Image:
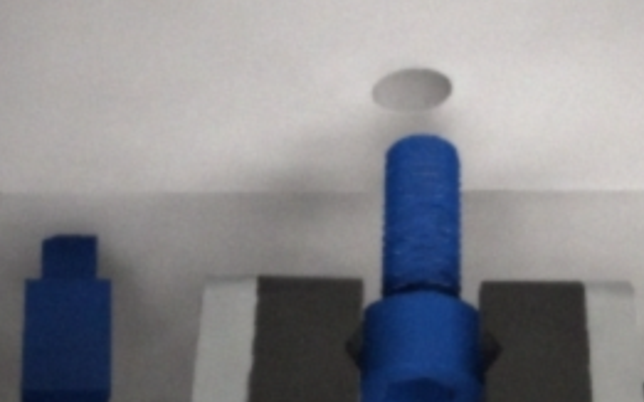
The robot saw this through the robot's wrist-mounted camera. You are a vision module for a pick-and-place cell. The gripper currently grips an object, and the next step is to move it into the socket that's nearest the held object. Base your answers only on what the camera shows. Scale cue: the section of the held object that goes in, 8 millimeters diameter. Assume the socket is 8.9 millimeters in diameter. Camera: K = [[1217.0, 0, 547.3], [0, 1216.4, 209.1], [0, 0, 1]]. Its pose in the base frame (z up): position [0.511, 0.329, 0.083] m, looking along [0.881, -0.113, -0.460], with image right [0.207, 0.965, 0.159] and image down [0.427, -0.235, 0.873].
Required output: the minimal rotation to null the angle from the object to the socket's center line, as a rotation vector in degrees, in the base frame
[-5, 7, 0]

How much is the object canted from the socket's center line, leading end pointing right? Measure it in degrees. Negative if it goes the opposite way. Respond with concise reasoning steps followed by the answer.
Leading end at (423, 157)
20 mm back along its center line: (420, 319)
If it were straight, that would be at (445, 326)
The difference has a component of 23.2 px left
At about 10.09 px/mm, that's 23.2 / 10.09 = 2.3 mm
Its tail end leans asin(2.3 / 20) = 7° that way, so its leading end points right
So: 7

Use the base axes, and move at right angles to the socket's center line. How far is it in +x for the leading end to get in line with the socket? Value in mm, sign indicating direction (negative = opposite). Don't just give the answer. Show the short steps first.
Move right ≈ -0.3 mm, along [0.23, 0.97, 0.00]
Move away from the camera ≈ 3.0 mm, along [0.97, -0.23, 0.00]
x: -0.3 × 0.23 + 3.0 × 0.97 = 2.8 mm
So: 2.8

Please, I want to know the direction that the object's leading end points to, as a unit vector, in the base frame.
[0.13, 0.09, -0.99]

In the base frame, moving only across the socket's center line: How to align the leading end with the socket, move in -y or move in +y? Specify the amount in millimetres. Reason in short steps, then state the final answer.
Move right ≈ -0.3 mm, along [0.23, 0.97, 0.00]
Move away from the camera ≈ 3.0 mm, along [0.97, -0.23, 0.00]
y: -0.3 × 0.97 + 3.0 × -0.23 = -1.0 mm
So: -y, 1.0 mm

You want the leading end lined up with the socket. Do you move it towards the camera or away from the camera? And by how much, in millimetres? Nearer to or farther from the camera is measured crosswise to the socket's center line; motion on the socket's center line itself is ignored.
Away, 3.0 mm

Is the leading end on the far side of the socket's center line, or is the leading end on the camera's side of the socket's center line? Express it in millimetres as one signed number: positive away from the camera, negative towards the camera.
-3.0

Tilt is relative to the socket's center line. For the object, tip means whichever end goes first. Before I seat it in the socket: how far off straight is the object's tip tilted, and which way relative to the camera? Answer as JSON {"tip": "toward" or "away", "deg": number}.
{"tip": "away", "deg": 6}

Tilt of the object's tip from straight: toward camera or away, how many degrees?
Away, 6°

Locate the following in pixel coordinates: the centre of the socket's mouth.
(412, 92)

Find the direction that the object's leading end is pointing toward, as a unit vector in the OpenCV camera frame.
[-0.05, -0.83, 0.56]

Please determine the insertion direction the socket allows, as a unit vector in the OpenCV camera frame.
[-0.16, -0.87, 0.46]

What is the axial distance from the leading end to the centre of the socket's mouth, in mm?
10.4 mm

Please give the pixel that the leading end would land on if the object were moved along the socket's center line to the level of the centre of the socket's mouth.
(412, 77)
